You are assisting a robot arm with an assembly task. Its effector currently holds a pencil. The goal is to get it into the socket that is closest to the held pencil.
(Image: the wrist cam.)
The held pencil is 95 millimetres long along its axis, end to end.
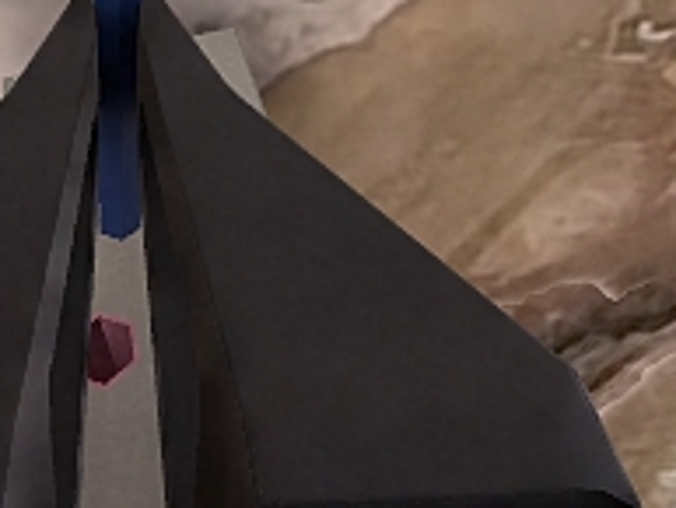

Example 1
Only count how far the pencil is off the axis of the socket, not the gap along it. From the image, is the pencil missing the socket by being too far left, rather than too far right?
No
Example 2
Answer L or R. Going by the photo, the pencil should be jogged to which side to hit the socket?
L
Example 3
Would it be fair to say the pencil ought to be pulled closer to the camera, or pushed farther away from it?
pulled
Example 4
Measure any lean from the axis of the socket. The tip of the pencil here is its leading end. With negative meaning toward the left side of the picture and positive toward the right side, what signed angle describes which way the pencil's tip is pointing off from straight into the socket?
-10°
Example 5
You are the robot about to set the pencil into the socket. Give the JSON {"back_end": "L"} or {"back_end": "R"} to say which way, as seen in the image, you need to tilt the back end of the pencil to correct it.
{"back_end": "L"}
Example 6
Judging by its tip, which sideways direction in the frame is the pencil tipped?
Left
